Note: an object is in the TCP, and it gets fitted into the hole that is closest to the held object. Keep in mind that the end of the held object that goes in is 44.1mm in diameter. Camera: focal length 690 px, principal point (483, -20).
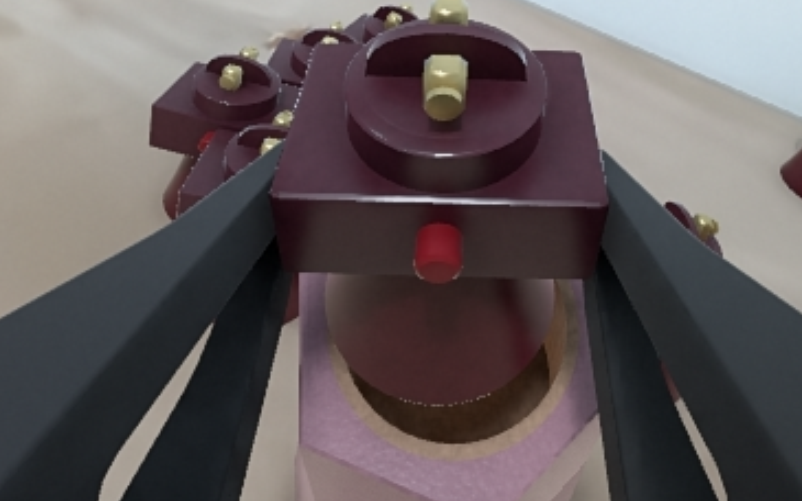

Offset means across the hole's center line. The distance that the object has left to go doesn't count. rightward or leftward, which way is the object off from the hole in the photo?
leftward

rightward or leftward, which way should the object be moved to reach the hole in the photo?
rightward

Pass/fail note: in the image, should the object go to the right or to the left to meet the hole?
To the right

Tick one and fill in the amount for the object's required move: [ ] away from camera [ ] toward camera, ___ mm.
Toward camera, 1.9 mm

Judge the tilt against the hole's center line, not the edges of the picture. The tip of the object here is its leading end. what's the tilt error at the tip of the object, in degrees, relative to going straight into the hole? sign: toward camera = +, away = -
+5°

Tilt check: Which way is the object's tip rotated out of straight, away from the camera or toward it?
The tip is rotated 5° toward the camera.
